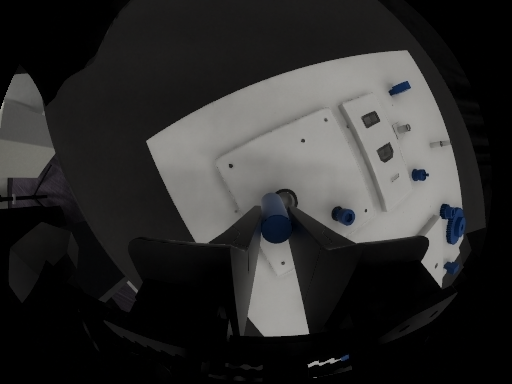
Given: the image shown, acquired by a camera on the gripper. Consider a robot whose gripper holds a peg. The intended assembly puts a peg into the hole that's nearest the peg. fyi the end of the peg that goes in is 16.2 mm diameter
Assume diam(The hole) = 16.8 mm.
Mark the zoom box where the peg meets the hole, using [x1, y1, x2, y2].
[210, 150, 310, 250]
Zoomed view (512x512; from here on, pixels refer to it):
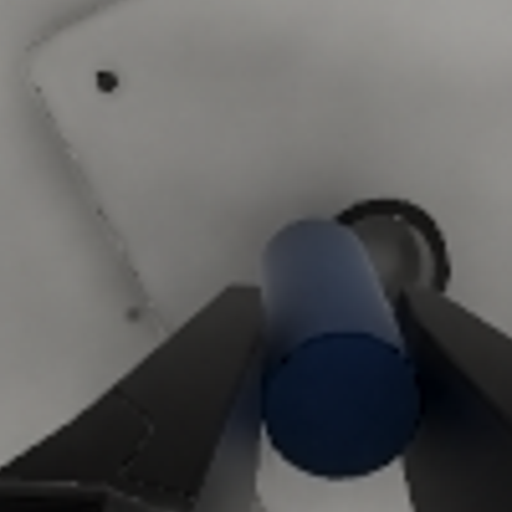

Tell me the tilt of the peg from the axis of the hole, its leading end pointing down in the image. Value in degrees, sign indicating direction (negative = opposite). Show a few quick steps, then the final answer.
Leading end at x=314, y=270
30 mm back along its center line: x=329, y=338
If it were straight, that would be at x=356, y=296
The difference has a component of 42.6 px down in the image
At about 8.43 px/mm, that's 42.6 / 8.43 = 5.1 mm
Its rear end leans asin(5.1 / 30) = 10° that way, so its leading end points up in the image
Answer: -10

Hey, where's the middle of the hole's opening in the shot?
x=381, y=270

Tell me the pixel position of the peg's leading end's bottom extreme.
x=313, y=322

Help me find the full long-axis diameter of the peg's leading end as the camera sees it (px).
109 px

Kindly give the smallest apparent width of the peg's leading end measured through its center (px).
104 px

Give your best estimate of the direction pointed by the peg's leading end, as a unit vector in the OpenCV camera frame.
[0.02, -0.21, 0.98]

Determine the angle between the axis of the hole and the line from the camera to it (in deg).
15 degrees

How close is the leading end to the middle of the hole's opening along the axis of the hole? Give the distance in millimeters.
Can't tell exactly when looking along the axis: probably 0 to 16 mm. A look from the side would help.

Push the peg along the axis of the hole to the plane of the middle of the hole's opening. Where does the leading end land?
x=310, y=267
